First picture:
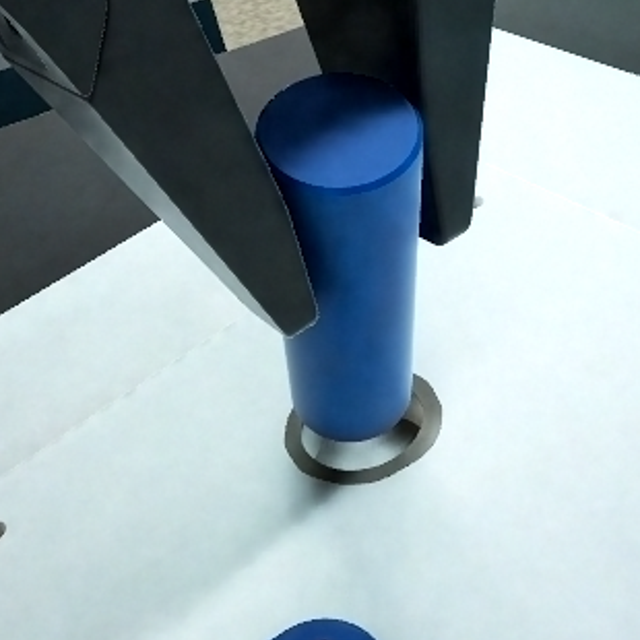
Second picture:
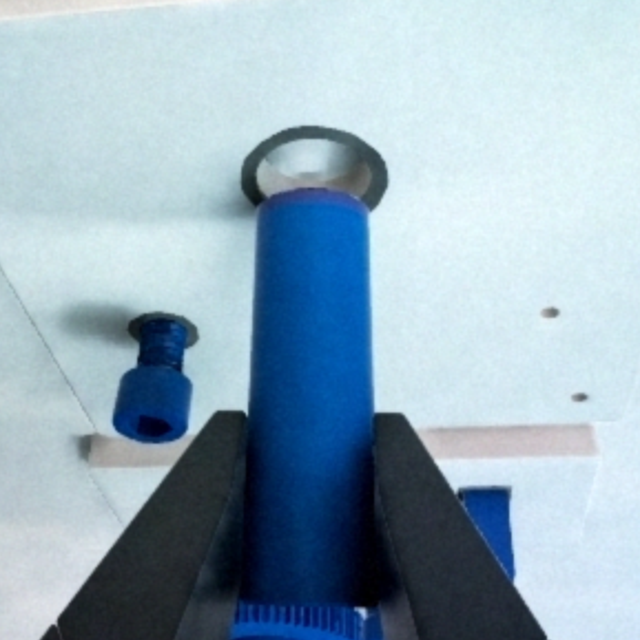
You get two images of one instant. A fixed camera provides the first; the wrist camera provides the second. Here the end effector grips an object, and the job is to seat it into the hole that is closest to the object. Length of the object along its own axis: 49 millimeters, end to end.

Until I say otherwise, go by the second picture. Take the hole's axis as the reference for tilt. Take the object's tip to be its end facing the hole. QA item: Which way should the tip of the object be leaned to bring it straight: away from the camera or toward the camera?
The tip should be leaned 18° away from the camera.
